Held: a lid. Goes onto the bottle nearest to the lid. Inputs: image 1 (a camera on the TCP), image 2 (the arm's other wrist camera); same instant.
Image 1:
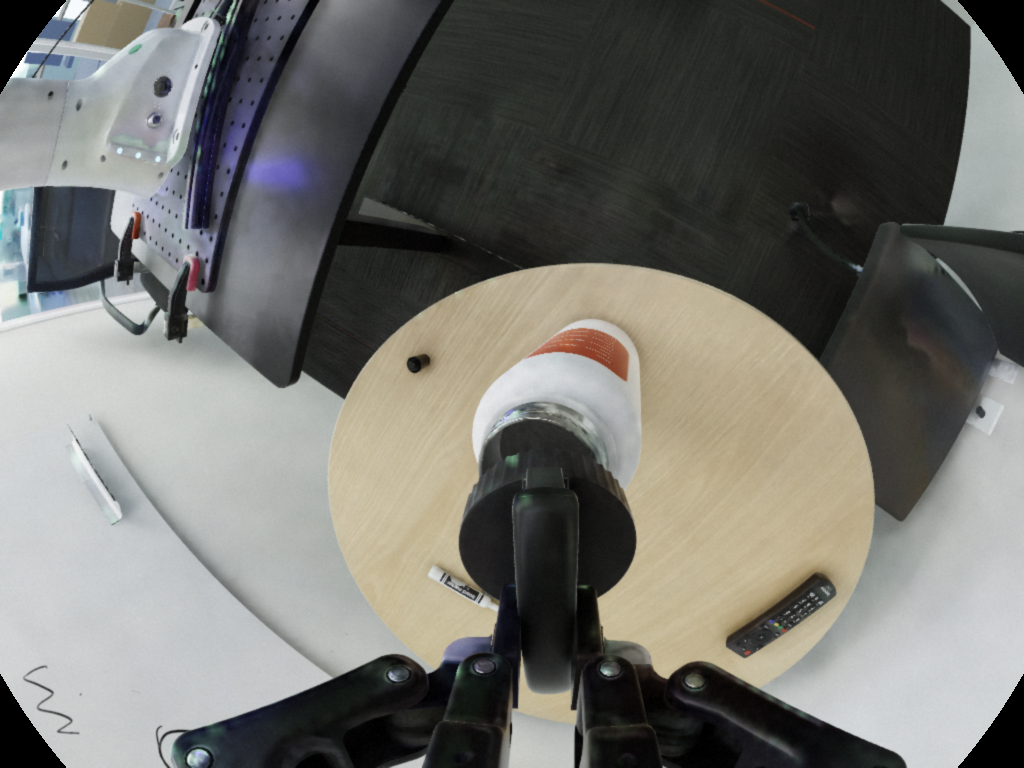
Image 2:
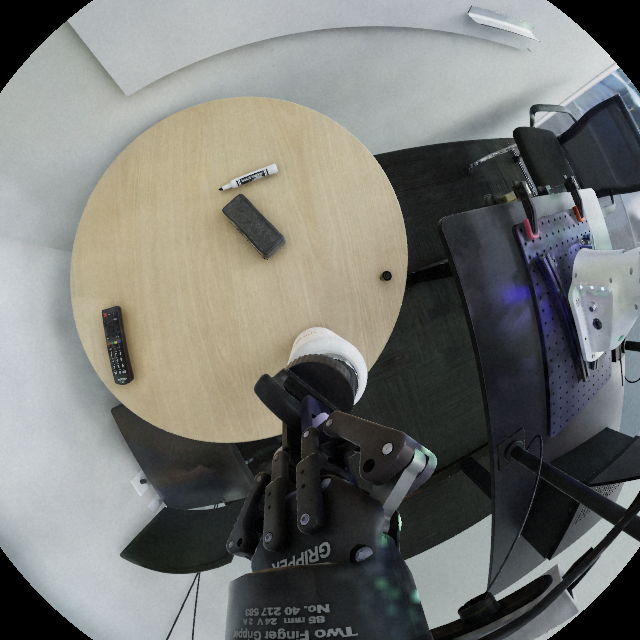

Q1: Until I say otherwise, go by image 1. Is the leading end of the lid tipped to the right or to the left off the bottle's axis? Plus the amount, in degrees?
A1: left, 12.6 degrees

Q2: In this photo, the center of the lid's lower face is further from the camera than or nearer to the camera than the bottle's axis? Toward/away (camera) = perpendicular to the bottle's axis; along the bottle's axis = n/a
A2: further

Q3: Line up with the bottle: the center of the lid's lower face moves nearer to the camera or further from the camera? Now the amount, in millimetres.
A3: nearer, 8.3 mm

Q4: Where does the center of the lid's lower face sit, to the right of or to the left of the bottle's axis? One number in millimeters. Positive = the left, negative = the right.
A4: -11.6

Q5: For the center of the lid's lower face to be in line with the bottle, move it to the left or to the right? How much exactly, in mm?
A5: left, 11.6 mm
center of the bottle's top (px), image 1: (537,477)
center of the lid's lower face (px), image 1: (546,520)
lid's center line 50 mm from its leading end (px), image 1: (547,607)
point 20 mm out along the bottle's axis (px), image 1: (525,499)
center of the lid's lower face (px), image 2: (316,389)
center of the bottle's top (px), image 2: (330,386)
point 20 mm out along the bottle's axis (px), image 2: (332,392)
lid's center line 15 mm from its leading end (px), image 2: (314,396)
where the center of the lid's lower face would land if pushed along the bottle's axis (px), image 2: (315,384)
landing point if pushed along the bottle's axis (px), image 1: (554,501)
